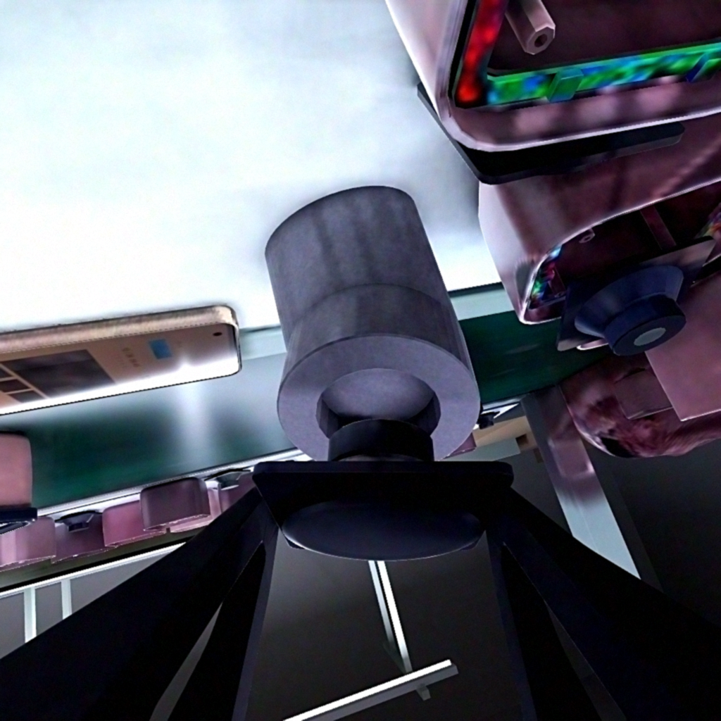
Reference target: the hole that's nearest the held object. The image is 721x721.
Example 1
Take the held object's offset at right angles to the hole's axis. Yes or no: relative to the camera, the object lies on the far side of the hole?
No

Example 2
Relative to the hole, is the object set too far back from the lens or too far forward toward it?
Too far forward toward the lens, 21 mm.

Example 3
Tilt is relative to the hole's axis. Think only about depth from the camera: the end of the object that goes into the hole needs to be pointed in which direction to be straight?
Away from the camera

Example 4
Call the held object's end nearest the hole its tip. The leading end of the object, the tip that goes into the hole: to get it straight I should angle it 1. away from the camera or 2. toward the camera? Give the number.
1
